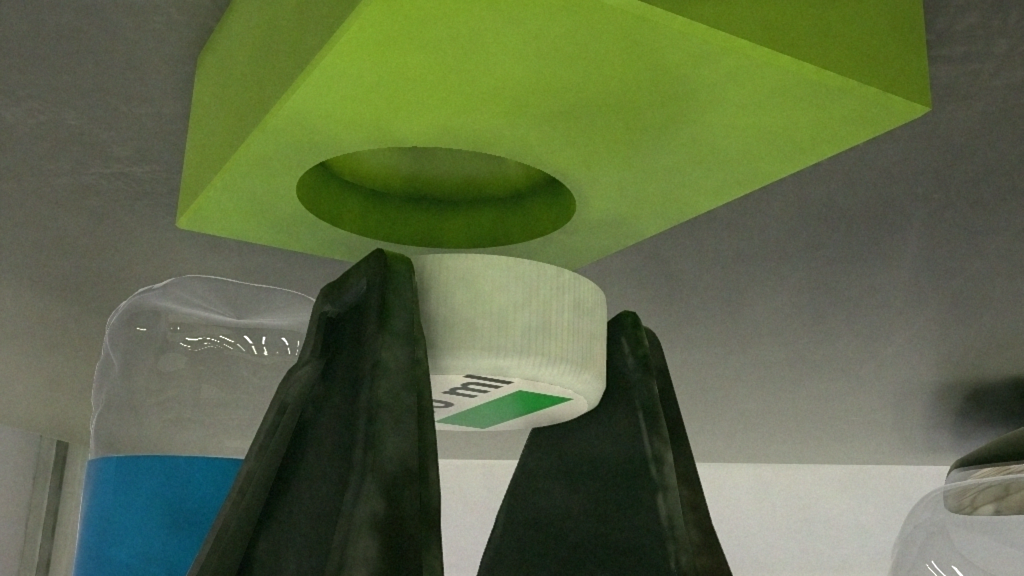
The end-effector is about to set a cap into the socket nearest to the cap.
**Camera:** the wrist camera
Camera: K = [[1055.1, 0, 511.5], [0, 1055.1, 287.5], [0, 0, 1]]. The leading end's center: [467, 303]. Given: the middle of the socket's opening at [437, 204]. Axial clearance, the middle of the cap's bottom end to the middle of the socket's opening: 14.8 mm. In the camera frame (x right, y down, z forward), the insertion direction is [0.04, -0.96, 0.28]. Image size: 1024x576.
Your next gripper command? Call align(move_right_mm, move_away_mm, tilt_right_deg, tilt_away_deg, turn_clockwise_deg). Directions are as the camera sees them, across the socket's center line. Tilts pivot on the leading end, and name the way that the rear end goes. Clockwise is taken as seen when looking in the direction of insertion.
align(-4.4, 6.6, -1, 3, 0)
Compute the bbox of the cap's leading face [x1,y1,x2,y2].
[328, 253, 606, 342]
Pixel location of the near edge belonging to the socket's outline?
[437, 147]
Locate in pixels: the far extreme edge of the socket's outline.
[436, 248]
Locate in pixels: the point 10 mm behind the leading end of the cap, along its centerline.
[465, 385]
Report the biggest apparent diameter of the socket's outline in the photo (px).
281 px
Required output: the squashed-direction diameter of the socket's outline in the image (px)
101 px
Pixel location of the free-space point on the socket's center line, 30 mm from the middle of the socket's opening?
[423, 438]
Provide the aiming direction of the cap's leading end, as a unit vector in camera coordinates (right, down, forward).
[0.01, -0.94, 0.33]
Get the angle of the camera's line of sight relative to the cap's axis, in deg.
71 deg
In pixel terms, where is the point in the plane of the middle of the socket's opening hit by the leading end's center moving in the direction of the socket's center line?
[473, 186]
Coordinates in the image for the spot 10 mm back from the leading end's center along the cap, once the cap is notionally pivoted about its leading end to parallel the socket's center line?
[463, 386]
